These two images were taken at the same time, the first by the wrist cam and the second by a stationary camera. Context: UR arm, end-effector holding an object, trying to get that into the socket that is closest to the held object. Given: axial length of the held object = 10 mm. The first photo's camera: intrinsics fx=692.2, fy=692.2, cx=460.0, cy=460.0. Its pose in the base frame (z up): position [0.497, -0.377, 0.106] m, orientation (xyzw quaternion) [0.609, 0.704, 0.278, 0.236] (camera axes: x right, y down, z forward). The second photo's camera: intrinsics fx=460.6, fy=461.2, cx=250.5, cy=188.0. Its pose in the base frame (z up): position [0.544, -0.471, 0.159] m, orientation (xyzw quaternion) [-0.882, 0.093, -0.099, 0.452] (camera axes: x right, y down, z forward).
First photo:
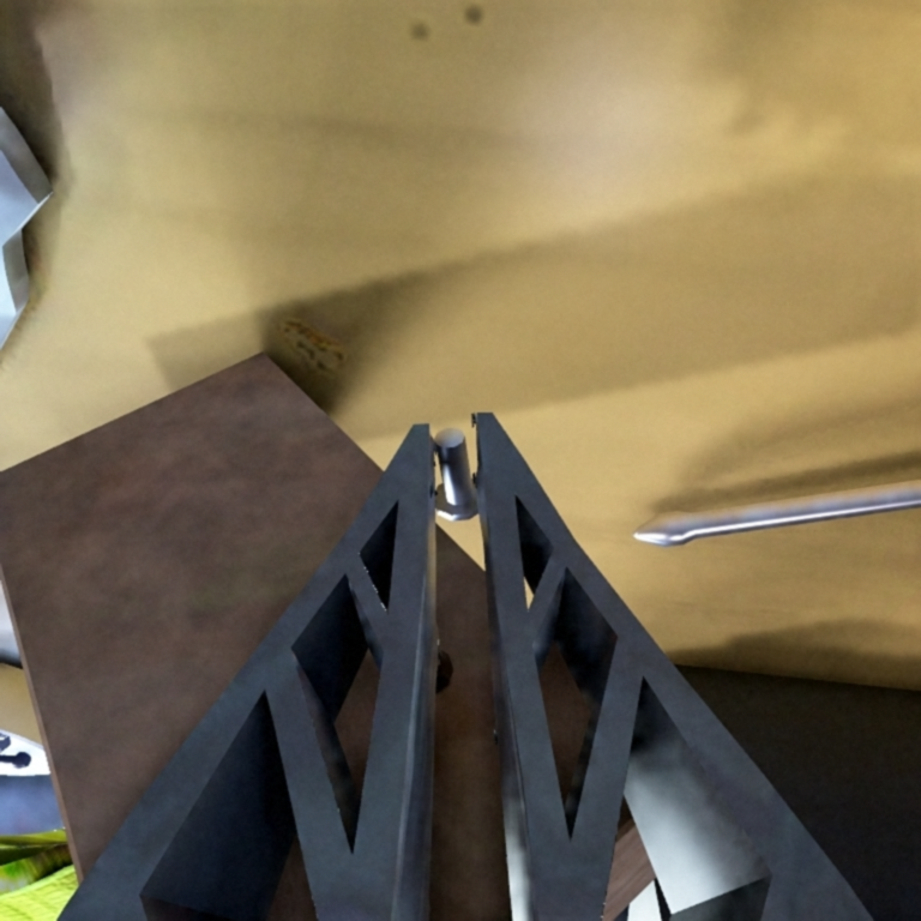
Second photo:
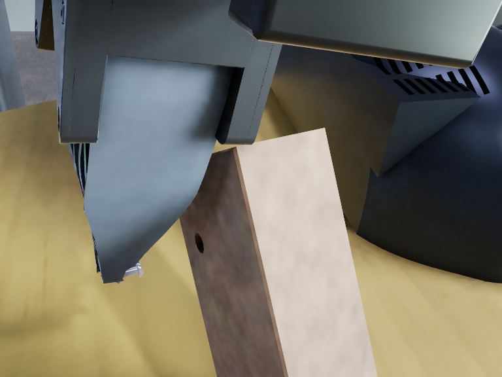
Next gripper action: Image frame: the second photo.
Shift the object 1.7 mm toward the top of the picture and 10.3 mm nearer to the camera. Then guide it straight in.
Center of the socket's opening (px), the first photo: [424, 671]
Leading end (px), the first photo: [461, 507]
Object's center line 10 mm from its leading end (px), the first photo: [449, 432]
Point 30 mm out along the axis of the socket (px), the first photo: [362, 468]
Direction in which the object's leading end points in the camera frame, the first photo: [0.11, 0.72, 0.68]
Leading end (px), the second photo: [142, 267]
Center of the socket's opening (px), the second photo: [199, 243]
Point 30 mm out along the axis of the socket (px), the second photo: [95, 275]
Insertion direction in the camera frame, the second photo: [0.86, -0.23, 0.46]
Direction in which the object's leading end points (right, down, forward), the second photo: [0.86, -0.21, 0.46]
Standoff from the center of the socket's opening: 15.6 mm
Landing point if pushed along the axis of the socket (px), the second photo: [190, 251]
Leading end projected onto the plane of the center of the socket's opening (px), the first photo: [478, 599]
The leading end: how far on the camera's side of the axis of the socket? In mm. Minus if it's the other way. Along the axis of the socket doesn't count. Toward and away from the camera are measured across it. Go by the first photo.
-7.2
